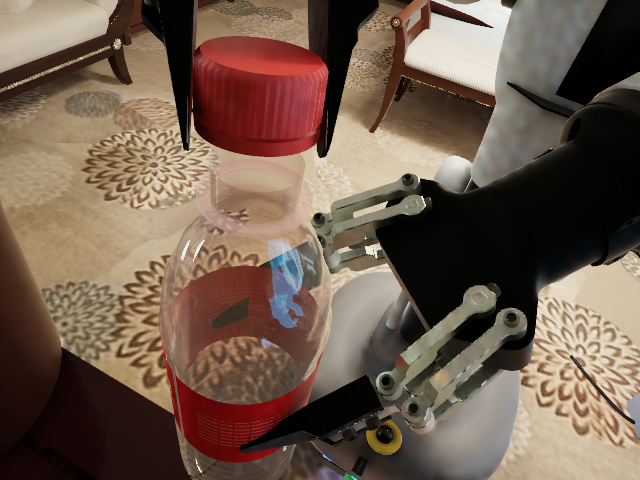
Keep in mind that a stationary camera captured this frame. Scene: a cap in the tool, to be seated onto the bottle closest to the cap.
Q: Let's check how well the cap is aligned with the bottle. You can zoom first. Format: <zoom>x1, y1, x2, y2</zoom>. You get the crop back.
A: <zoom>130, 50, 400, 320</zoom>
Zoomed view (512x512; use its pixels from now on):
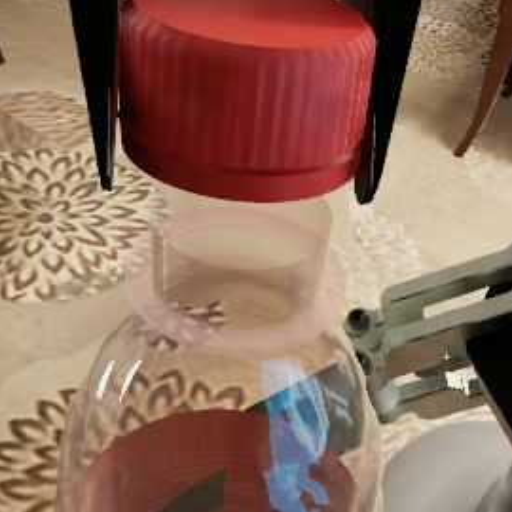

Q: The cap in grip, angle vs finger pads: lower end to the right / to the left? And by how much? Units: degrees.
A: 1 degree right

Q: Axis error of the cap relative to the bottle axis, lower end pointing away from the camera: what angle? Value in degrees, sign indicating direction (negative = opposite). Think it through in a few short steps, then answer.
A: Lower end at [242, 146]
10 mm back along its center line: [247, 70]
If it were straight, that would be at [247, 75]
The difference has a component of 5.1 px further from the camera
At about 3.91 px/mm, that's 5.1 / 3.91 = 1.3 mm
Its rear end leans asin(1.3 / 10) = 7° that way, so its lower end points nearer to the camera
So: -7

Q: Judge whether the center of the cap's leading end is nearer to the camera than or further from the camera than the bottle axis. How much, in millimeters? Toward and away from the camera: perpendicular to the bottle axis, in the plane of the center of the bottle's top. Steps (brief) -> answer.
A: Lower end at [242, 146], bottle at [238, 270]
Gap along the axis ≈ 20.9 mm
Pushed straight on, it lands at [233, 270]
Its miss has a component of 0.6 px nearer to the camera
Scale that way ≈ 4.35 px/mm
Offset = 0.6 / 4.35 = 0.1 mm
So: 0.1 mm nearer
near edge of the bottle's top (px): [232, 348]
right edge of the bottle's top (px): [347, 280]
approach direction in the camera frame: [-0.16, 0.70, 0.70]
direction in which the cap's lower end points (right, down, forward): [-0.15, 0.78, 0.60]
